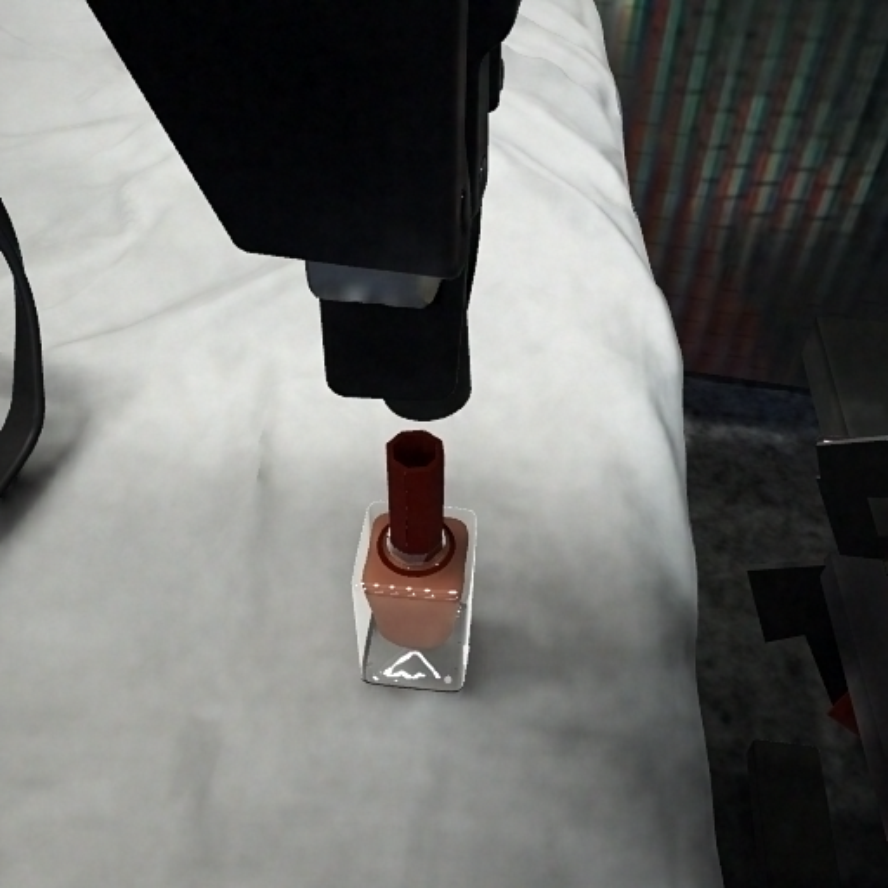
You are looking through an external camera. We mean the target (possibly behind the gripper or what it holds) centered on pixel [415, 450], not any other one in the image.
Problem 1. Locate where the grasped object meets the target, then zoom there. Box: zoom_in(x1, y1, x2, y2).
zoom_in(320, 330, 560, 570)
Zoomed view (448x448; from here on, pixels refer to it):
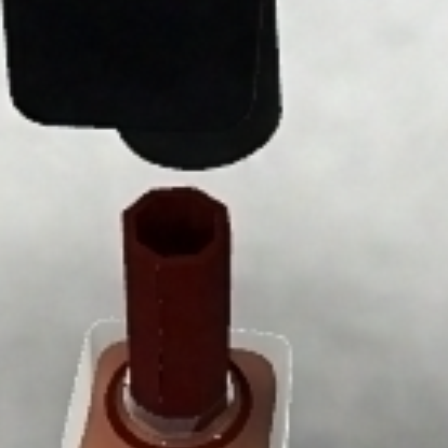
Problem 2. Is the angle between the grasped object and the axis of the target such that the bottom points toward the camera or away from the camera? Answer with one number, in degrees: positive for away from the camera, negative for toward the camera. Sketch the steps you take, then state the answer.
Bottom at [198, 114]
10 mm back along its center line: [190, 39]
If it were straight, that would be at [199, 39]
The difference has a component of 1.0 px away from the camera
At about 6.73 px/mm, that's 1.0 / 6.73 = 0.1 mm
Its tail end leans asin(0.1 / 10) = 1° that way, so its bottom points toward the camera
Answer: -1
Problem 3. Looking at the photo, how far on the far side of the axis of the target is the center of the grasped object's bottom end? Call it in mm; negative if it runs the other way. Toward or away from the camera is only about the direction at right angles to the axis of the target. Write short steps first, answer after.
Bottom at [198, 114], target at [176, 225]
Gap along the axis ≈ 19.3 mm
Pushed straight on, it lands at [198, 242]
Its miss has a component of 17.6 px toward the camera
Scale that way ≈ 6.65 px/mm
Offset = 17.6 / 6.65 = 2.6 mm
Answer: -2.6
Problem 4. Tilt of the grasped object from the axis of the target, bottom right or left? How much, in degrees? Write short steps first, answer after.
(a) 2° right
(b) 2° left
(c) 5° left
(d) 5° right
Bottom at [198, 114]
10 mm back along its center line: [190, 39]
If it were straight, that would be at [199, 39]
The difference has a component of 8.2 px left
At about 10.35 px/mm, that's 8.2 / 10.35 = 0.8 mm
Its tail end leans asin(0.8 / 10) = 5° that way, so its bottom points right
Answer: d
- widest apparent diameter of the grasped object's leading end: 166 px
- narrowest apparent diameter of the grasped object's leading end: 111 px
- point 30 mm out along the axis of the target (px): [173, 17]
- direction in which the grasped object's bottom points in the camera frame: [0.06, 0.70, 0.72]
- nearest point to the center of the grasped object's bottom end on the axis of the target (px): [174, 97]
